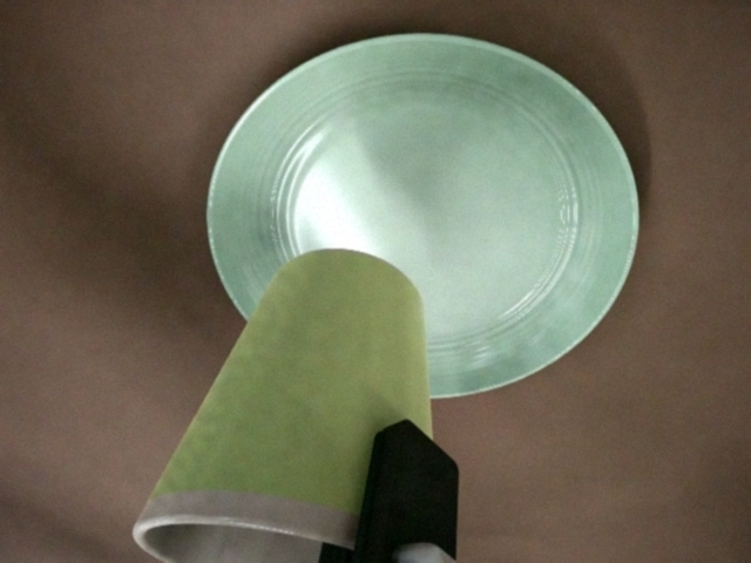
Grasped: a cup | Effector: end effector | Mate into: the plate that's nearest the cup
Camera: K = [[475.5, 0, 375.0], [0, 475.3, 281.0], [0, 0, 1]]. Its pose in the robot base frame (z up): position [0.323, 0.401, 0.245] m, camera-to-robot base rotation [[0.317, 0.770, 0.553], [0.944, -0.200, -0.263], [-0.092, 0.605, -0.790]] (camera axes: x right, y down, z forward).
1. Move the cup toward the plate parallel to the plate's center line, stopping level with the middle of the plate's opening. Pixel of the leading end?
(363, 229)
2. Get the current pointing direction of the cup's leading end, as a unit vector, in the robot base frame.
[-0.14, 0.09, -0.98]
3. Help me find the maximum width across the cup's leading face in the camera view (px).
148
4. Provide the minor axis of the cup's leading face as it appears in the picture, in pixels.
95
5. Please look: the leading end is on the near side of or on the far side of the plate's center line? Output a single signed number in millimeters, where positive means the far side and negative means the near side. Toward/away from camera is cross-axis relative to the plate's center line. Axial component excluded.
-16.0
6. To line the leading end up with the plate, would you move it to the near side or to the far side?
far side
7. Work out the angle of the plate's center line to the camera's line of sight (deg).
35
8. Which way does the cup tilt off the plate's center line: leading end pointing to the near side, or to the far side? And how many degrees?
10 degrees to the near side
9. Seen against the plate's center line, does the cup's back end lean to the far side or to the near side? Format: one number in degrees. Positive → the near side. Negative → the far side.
-10
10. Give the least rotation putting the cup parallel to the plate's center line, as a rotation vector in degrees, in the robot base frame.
[-5, -8, 0]
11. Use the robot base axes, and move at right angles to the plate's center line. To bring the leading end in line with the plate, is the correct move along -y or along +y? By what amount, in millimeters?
16.5 mm +y
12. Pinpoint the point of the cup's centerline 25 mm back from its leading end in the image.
(335, 355)
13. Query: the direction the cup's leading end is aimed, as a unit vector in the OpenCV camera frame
[0.13, -0.73, 0.67]
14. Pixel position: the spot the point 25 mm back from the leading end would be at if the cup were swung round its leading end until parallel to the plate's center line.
(338, 347)
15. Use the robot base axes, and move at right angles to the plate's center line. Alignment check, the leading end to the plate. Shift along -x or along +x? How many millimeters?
24.7 mm +x
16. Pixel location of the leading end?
(348, 300)
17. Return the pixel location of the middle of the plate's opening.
(412, 264)
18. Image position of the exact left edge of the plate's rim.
(213, 239)
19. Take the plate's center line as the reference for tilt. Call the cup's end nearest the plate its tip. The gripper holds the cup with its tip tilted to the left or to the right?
The tip is tilted to the right.
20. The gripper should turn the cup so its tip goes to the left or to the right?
So the tip goes to the left.
